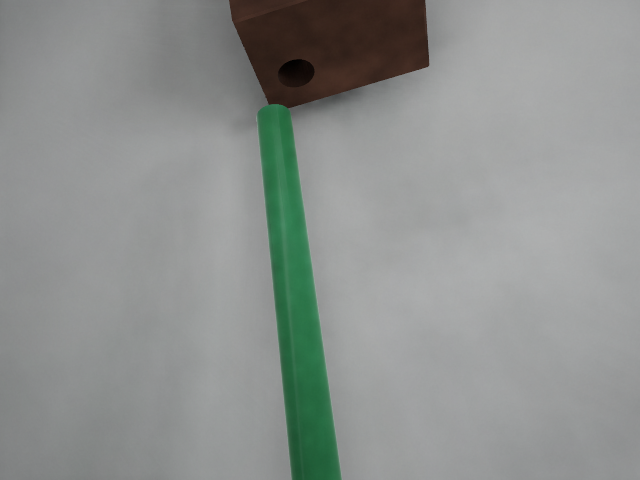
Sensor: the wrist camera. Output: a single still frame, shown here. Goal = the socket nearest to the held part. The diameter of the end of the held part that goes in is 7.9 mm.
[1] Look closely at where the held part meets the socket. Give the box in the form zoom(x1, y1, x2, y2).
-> zoom(120, 0, 320, 200)
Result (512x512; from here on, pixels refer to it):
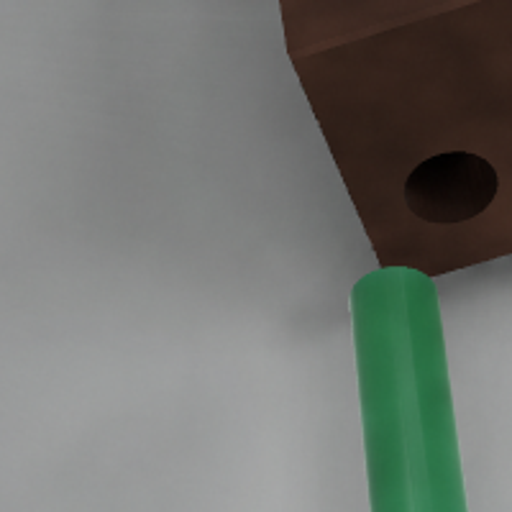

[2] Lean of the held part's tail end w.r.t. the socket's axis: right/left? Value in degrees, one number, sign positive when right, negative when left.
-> -3

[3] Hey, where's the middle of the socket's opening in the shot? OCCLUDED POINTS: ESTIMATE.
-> (451, 188)

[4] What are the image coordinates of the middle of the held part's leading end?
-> (393, 299)

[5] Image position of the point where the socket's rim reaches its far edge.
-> (457, 223)

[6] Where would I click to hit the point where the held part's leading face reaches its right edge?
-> (438, 291)

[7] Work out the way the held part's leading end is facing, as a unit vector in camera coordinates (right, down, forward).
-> [-0.13, -0.85, 0.51]

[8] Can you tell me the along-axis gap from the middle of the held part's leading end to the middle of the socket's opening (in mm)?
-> 12.3

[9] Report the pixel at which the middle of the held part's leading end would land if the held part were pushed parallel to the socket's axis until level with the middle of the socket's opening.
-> (375, 199)

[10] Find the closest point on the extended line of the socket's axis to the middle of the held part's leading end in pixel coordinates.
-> (473, 287)

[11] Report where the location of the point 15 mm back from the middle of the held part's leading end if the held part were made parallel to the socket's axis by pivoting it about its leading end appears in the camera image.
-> (419, 434)
